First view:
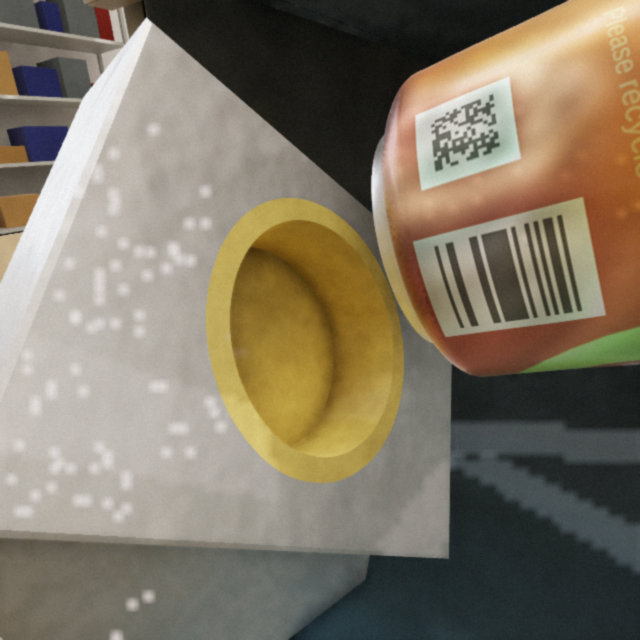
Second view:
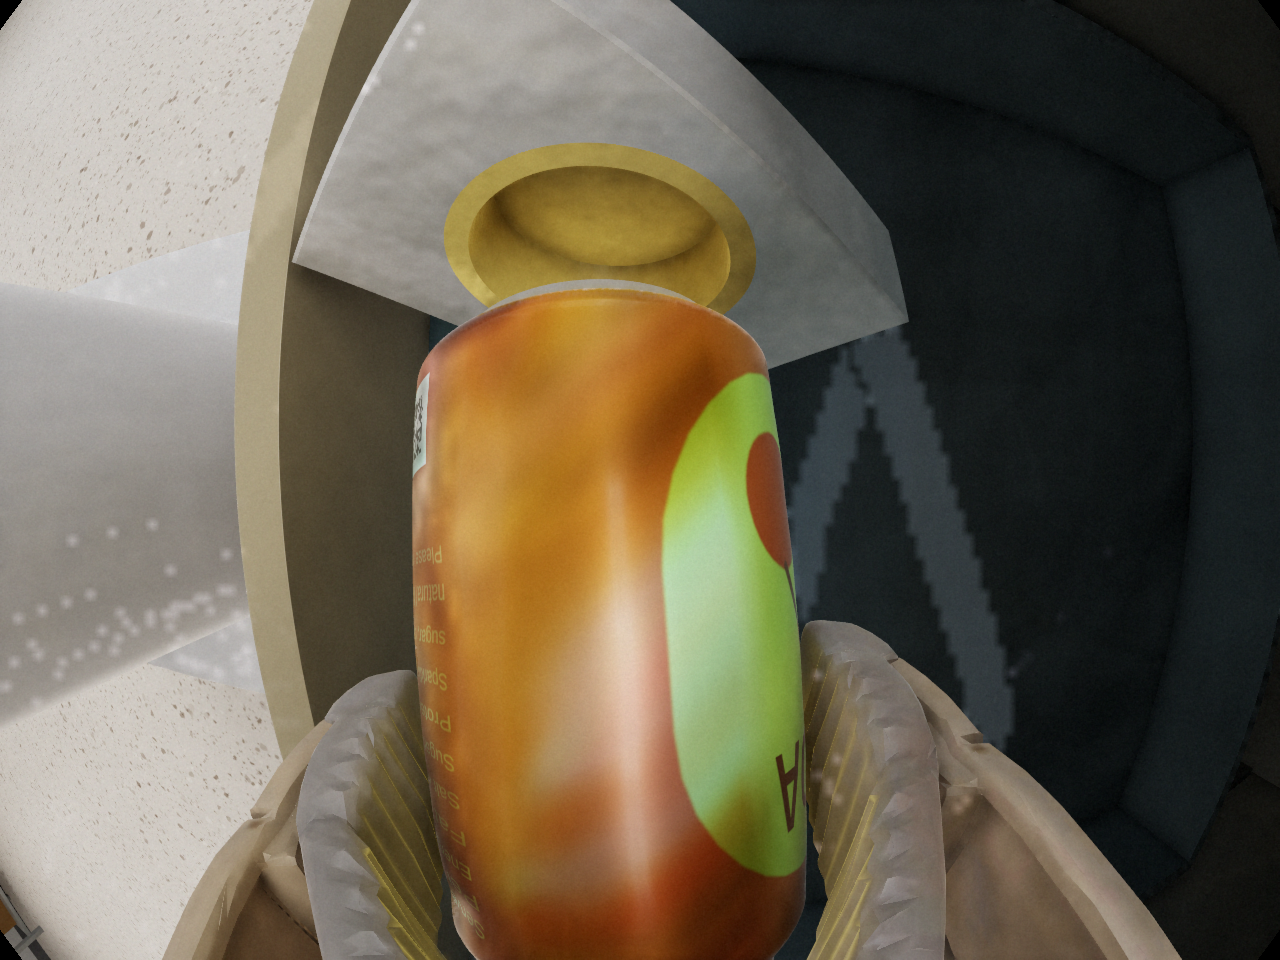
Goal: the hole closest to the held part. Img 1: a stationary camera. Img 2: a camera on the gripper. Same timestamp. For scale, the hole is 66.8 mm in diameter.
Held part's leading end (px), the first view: [419, 239]
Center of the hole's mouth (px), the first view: [326, 334]
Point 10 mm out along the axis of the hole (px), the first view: [354, 328]
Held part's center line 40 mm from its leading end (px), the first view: [622, 185]
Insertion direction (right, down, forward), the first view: [-0.73, 0.18, 0.66]
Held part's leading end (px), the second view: [591, 346]
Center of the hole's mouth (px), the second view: [597, 264]
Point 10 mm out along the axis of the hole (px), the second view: [593, 295]
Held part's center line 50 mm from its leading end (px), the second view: [605, 609]
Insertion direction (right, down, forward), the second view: [0.06, -0.96, 0.28]
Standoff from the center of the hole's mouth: 34.7 mm
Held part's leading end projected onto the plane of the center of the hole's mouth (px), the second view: [607, 218]
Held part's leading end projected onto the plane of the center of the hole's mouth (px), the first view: [311, 275]
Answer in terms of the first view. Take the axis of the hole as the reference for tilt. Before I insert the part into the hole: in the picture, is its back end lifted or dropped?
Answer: Dropped
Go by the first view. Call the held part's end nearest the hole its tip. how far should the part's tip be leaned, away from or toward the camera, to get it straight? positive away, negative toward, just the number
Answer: +8°
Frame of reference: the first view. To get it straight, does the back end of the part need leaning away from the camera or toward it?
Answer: Toward the camera
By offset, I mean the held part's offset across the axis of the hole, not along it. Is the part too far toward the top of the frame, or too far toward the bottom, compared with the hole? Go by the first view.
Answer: Too far toward the top
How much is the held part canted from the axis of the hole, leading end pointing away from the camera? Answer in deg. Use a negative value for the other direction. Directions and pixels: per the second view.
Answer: -3
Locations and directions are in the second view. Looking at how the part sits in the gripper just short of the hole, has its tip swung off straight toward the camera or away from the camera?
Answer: Its tip has swung 3° toward the camera.
